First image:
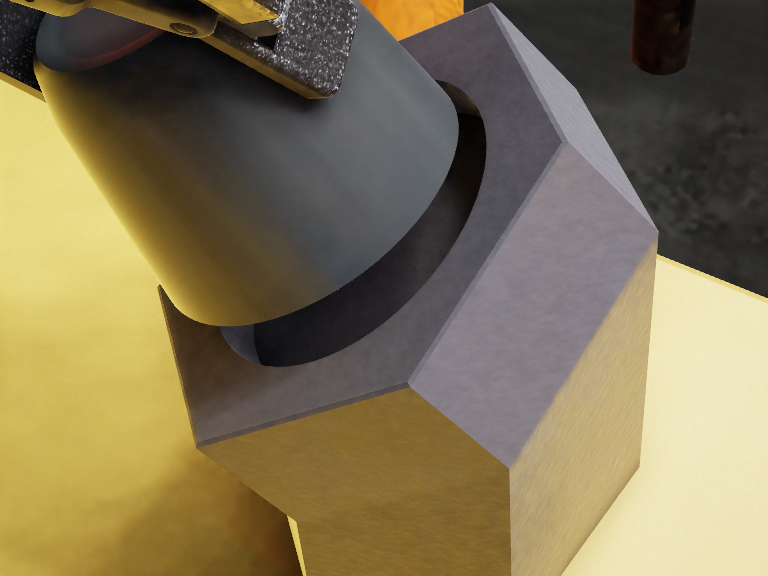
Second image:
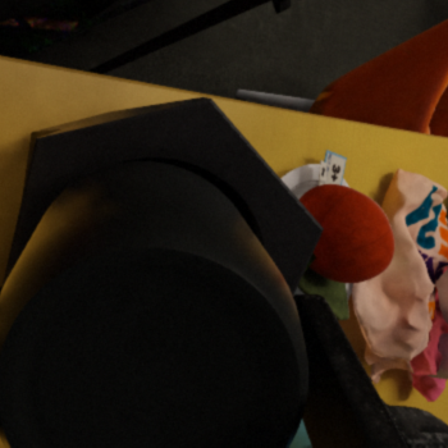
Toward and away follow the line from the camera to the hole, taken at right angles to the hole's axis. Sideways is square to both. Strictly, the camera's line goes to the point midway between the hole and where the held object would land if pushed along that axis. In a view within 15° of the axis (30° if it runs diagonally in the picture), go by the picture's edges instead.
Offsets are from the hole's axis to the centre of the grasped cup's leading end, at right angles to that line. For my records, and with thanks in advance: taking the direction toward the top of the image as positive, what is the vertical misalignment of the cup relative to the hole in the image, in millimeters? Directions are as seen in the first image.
-1.9 mm
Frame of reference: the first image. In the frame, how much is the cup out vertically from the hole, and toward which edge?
1.9 mm, toward the bottom edge
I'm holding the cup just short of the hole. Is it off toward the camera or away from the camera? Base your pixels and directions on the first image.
It's off away from the camera.
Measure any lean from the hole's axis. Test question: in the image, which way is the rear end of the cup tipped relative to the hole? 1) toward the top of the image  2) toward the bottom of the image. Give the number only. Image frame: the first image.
1
